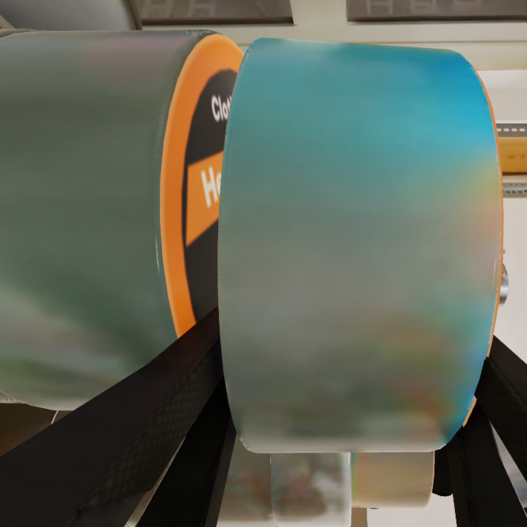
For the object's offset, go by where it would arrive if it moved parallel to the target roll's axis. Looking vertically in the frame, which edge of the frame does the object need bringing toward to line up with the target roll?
The top edge

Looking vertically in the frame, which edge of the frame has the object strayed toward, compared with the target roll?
The bottom edge

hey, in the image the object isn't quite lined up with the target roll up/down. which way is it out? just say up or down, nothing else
down

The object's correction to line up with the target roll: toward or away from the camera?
Away

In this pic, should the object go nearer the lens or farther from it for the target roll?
Farther

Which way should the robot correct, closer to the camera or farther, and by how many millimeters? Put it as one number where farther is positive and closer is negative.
+8 mm

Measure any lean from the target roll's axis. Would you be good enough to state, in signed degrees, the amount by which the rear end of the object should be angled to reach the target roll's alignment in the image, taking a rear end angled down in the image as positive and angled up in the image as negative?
-2°

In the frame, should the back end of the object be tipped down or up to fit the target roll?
up

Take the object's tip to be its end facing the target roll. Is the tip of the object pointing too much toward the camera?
Yes
